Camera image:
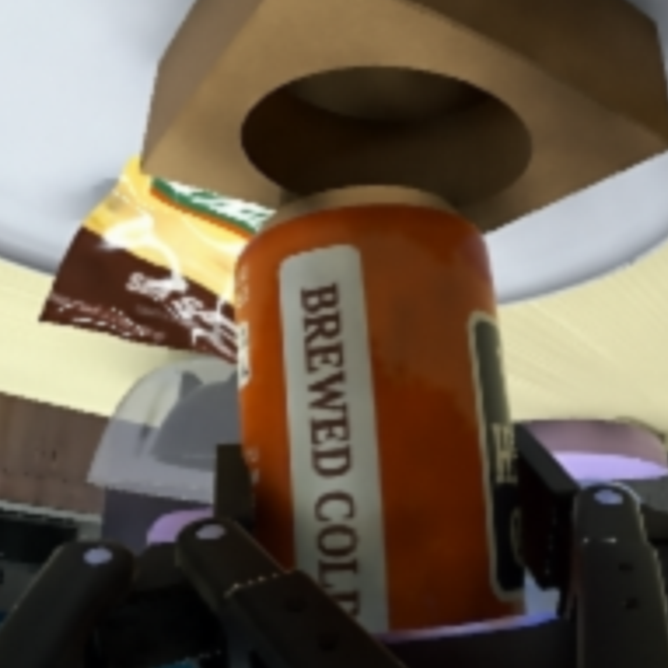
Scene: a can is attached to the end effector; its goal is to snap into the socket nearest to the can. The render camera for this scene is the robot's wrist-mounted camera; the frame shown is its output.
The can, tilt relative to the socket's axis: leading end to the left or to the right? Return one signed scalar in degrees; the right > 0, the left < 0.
-9

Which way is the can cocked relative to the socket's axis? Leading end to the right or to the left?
left

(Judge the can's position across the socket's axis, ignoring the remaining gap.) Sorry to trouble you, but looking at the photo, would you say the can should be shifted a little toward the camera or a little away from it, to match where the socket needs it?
toward
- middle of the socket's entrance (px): (386, 151)
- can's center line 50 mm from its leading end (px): (378, 448)
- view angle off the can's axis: 66°
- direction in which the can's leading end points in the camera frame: [-0.05, -0.97, 0.23]
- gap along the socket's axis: 5.8 mm
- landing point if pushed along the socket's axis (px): (358, 207)
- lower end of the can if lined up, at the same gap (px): (385, 177)
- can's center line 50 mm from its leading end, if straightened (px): (341, 448)
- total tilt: 9°
